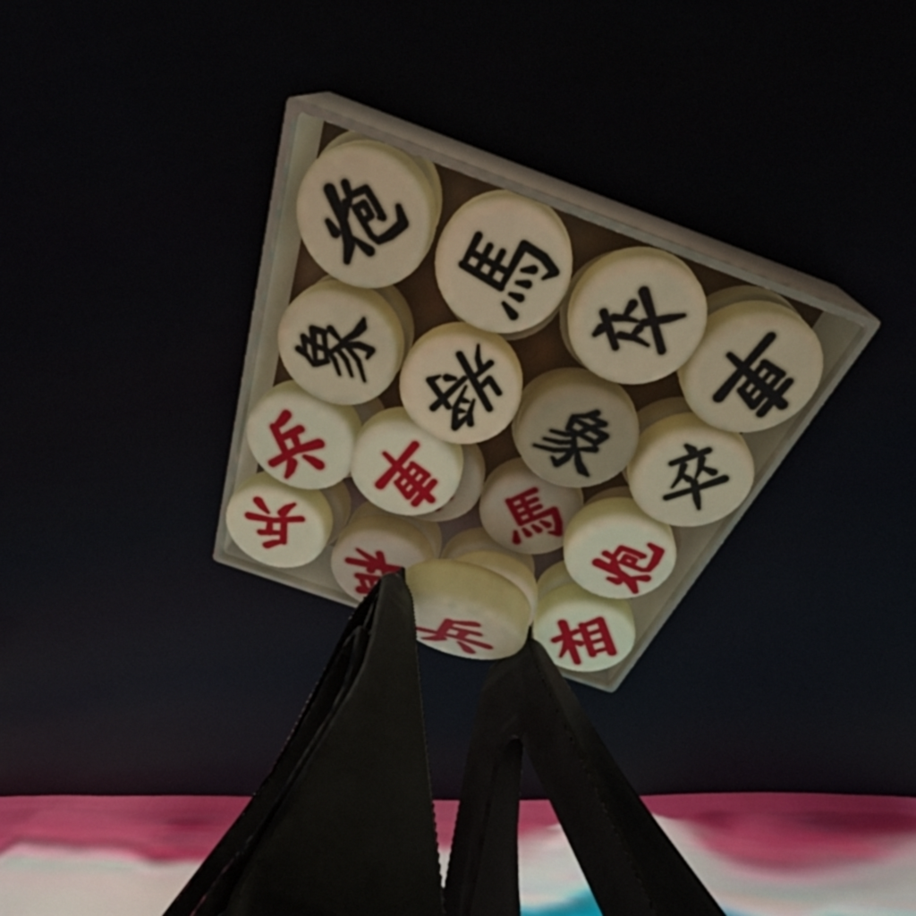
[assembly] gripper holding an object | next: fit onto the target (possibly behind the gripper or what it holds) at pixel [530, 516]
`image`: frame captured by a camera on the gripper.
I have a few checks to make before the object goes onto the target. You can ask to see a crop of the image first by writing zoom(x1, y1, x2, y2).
zoom(290, 320, 650, 680)
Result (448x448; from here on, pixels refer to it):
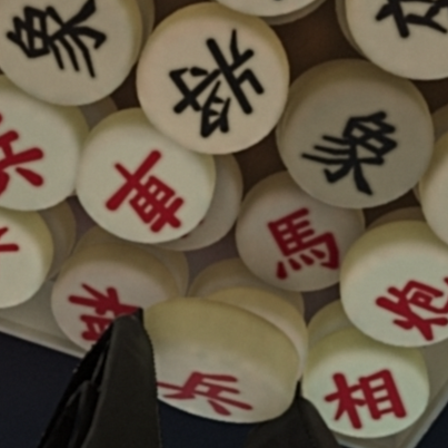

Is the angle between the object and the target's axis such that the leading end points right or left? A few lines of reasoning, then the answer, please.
Leading end at [220, 336]
10 mm back along its center line: [204, 394]
If it were straight, that would be at [212, 382]
The difference has a component of 7.7 px left
At about 6.6 px/mm, that's 7.7 / 6.6 = 1.2 mm
Its back end leans asin(1.2 / 10) = 7° that way, so its leading end points right
Answer: Right

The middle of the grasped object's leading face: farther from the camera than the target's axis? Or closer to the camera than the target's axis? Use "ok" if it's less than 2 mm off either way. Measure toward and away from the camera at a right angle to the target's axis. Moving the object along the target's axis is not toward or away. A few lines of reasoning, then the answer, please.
Leading end at [220, 336], target at [299, 244]
Gap along the axis ≈ 38.1 mm
Pushed straight on, it lands at [241, 204]
Its miss has a component of 33.3 px closer to the camera
Scale that way ≈ 4.07 px/mm
Offset = 33.3 / 4.07 = 8.2 mm
Answer: Closer

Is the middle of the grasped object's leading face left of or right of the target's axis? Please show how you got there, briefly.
Leading end at [220, 336], target at [299, 244]
Gap along the axis ≈ 38.1 mm
Pushed straight on, it lands at [241, 204]
Its miss has a component of 61.4 px left
Scale that way ≈ 4.97 px/mm
Offset = 61.4 / 4.97 = 12.4 mm
Answer: Left

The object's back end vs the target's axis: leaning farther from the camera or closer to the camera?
Farther

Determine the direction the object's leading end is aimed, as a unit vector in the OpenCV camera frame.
[0.25, -0.77, 0.59]
